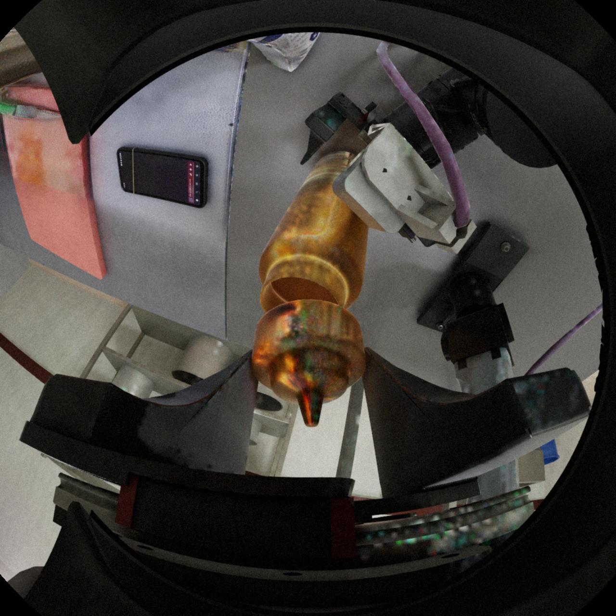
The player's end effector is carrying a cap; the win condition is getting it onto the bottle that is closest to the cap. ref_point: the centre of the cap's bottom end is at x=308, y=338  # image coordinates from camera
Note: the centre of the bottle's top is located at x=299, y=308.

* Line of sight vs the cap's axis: 50°
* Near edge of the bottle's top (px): x=307, y=277

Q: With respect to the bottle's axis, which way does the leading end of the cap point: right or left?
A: Left

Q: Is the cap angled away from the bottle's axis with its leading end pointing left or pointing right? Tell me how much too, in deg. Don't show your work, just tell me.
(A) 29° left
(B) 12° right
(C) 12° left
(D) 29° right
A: C

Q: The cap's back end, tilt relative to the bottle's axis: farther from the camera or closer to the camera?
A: Closer
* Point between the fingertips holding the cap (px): x=309, y=346
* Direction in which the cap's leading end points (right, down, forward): [-0.02, -0.69, 0.72]
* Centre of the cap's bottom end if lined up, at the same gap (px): x=290, y=337
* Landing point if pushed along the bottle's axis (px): x=316, y=308
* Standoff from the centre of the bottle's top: 22 mm

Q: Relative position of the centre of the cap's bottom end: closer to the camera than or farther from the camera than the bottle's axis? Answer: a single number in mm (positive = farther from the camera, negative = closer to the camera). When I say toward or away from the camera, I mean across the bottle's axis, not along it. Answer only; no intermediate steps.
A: -4

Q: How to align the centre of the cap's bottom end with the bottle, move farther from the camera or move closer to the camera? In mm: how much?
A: 4 mm farther
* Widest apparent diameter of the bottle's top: 85 px
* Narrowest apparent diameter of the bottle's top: 56 px
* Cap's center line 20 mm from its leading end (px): x=308, y=369

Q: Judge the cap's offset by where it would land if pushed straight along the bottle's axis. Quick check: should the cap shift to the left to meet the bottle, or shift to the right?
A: It should shift to the left.

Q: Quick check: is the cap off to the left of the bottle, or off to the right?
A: It's off to the right.
